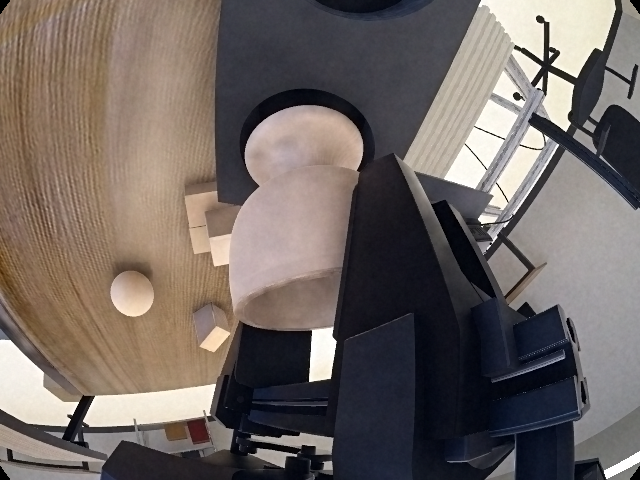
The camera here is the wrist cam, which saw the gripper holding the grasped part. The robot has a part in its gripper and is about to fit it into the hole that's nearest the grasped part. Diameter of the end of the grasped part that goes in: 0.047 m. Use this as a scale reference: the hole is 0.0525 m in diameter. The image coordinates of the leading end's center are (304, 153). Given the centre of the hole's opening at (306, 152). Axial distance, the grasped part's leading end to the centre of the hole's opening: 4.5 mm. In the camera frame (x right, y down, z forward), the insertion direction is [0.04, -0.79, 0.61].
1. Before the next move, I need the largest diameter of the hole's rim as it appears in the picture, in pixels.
136
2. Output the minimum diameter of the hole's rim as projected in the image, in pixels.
111
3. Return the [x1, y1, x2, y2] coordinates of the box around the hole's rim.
[239, 88, 374, 201]
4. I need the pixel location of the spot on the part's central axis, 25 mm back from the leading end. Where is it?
(312, 206)
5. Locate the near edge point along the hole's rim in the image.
(316, 89)
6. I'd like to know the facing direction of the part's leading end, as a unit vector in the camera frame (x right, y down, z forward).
[-0.14, -0.85, 0.51]
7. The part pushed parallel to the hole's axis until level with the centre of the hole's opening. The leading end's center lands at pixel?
(305, 147)
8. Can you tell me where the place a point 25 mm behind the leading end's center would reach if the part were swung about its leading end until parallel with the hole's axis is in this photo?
(297, 200)
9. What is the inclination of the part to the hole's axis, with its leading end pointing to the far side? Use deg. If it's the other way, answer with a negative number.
-5
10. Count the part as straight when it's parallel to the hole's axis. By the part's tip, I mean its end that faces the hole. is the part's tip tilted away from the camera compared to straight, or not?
no
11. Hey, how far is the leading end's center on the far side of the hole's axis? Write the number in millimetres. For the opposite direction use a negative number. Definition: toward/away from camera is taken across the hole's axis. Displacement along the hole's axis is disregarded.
-2.3
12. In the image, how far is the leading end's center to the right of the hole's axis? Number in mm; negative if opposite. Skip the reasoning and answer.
-0.6
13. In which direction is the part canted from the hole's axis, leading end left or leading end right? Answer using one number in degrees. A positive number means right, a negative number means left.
-11
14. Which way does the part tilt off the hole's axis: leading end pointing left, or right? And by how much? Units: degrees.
11 deg left
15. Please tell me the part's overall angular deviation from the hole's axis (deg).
12
